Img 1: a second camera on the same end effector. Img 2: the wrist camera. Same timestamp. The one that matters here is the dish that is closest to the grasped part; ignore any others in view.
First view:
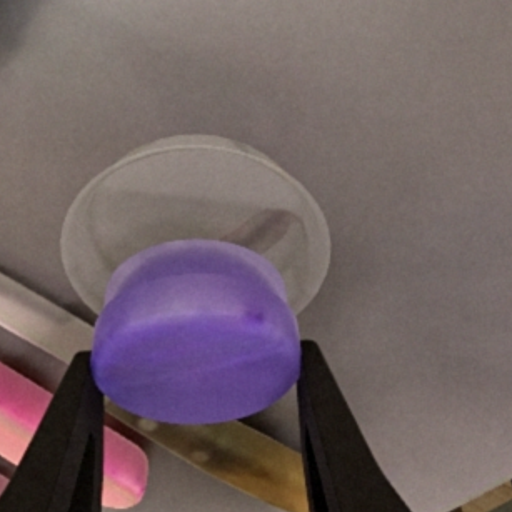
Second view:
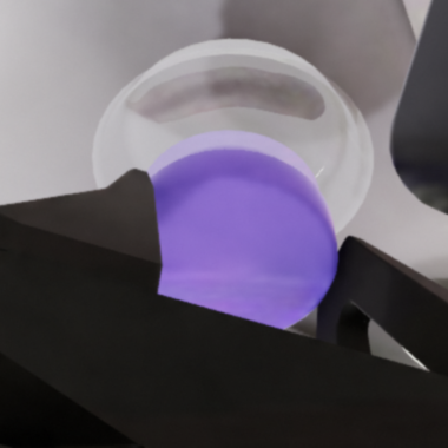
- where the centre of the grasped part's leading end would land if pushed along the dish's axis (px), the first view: [197, 257]
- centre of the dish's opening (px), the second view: [232, 168]
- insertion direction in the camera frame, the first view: [0.01, -0.65, 0.76]
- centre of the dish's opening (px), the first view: [195, 258]
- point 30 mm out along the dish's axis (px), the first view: [192, 363]
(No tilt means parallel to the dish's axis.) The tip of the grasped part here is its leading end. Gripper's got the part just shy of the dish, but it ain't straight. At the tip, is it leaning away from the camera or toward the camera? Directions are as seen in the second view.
Away
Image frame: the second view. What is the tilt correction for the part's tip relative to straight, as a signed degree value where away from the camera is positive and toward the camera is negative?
-7°
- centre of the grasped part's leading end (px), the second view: [229, 209]
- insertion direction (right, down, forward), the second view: [0.03, -0.66, 0.75]
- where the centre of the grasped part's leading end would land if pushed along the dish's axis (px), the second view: [230, 169]
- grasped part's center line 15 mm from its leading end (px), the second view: [229, 254]
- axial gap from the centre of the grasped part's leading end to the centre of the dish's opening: 13.2 mm
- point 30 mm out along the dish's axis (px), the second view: [229, 267]
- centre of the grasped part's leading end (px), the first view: [195, 299]
